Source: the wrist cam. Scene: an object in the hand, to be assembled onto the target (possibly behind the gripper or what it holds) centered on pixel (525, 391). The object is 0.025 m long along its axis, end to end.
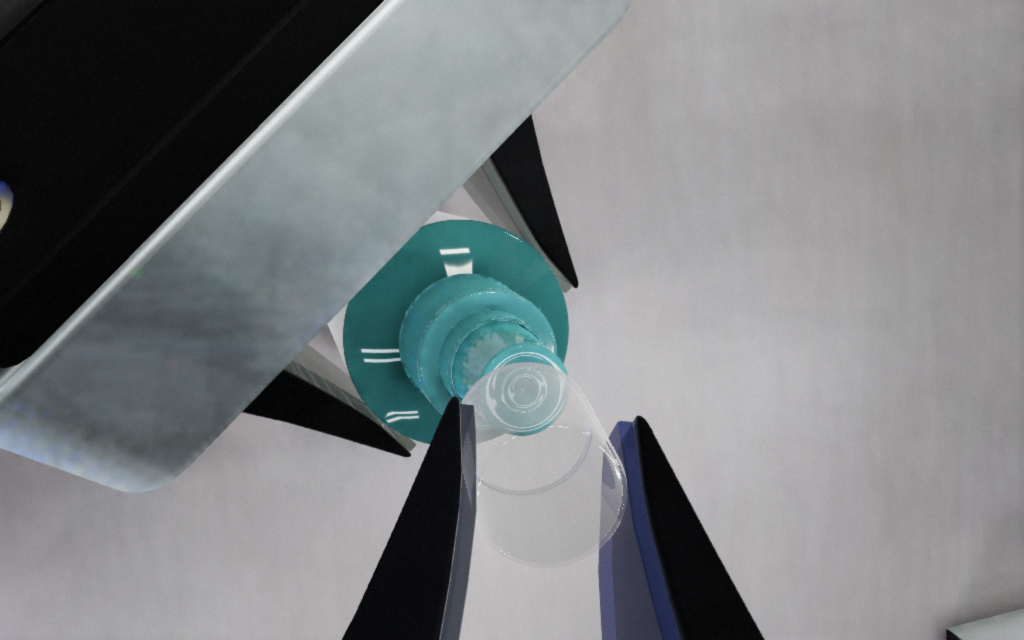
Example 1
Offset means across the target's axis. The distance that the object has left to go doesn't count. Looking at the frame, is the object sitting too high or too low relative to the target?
Too low
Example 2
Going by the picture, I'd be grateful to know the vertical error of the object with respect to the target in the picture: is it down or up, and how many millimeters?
Down, 5 mm
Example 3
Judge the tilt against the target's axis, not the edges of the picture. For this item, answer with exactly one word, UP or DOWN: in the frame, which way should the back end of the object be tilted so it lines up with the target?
UP
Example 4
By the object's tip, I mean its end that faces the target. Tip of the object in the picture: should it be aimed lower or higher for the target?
lower
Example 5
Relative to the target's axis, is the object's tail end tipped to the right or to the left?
left
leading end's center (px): (524, 429)
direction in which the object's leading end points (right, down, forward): [-0.11, -0.22, 0.97]
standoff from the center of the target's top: 4 mm
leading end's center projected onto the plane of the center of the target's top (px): (516, 421)
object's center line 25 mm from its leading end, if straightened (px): (578, 487)
